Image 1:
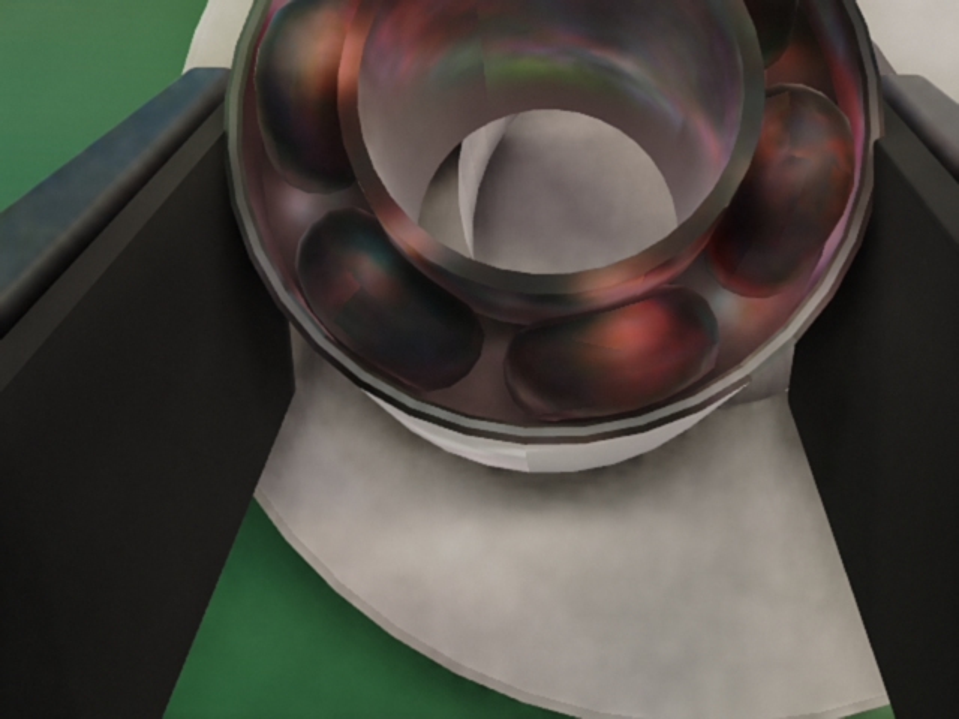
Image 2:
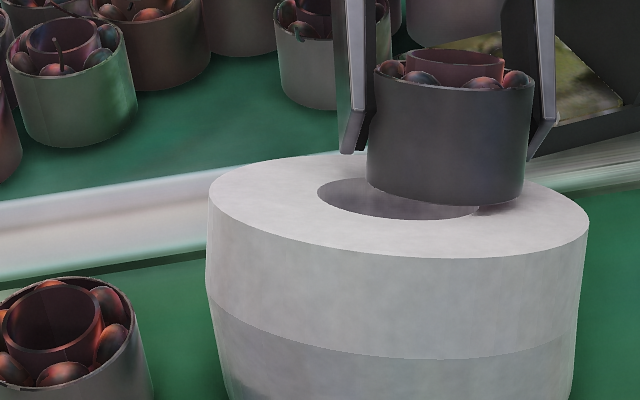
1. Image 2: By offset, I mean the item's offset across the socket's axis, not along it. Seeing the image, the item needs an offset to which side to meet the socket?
The left
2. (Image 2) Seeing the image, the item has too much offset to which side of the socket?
The right
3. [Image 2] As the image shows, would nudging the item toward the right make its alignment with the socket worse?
Yes
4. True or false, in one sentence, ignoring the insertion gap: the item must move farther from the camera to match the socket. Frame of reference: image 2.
False, it must not move farther from the camera.
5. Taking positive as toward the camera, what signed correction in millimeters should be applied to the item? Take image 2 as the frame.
+9.4 mm
